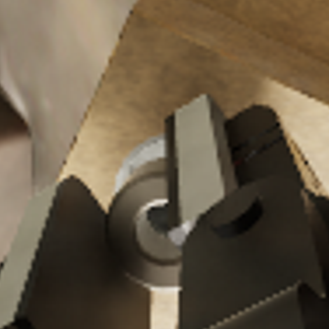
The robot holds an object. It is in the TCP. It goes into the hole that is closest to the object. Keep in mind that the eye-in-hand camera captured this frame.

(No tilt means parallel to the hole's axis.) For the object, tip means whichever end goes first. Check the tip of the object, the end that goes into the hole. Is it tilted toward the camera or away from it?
Away from it
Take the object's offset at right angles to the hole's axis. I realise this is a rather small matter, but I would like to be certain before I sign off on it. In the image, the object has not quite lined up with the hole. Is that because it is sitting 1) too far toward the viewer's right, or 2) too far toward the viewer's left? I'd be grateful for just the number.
2
